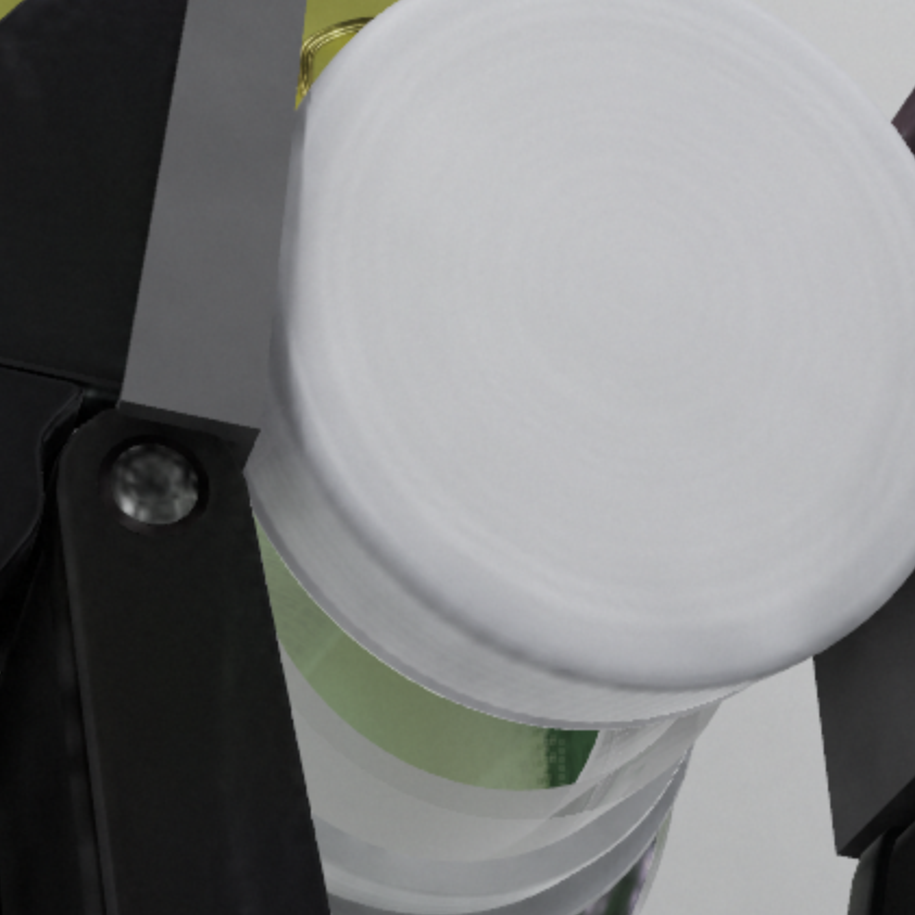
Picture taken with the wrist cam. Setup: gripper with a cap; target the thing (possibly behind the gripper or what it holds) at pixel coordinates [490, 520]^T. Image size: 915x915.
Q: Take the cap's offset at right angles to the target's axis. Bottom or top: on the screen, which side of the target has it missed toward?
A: top
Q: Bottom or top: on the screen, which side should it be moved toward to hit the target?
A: bottom
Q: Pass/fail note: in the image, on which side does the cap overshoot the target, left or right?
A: Left
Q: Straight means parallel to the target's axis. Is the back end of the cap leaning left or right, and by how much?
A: Left, 2.3°
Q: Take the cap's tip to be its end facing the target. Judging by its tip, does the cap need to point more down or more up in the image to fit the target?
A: down
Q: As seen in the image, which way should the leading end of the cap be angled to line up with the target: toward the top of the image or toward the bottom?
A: bottom
